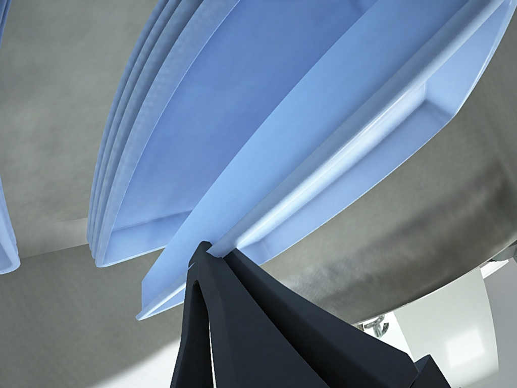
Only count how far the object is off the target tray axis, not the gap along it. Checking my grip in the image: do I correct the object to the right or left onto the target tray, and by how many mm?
Left, 18.4 mm

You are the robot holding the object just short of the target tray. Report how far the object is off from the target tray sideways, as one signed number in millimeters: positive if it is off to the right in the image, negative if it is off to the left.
+18.4 mm

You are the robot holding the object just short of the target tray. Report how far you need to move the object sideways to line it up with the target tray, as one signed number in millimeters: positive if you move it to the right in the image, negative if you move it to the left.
-18.4 mm

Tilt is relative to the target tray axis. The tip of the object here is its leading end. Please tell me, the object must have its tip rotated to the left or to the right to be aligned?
To the right.

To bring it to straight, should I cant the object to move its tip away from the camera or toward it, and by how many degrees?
Tip toward the camera, 5°

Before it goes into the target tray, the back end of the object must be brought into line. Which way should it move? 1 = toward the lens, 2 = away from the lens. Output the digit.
2

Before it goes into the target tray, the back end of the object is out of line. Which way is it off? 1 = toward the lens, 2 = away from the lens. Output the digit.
1
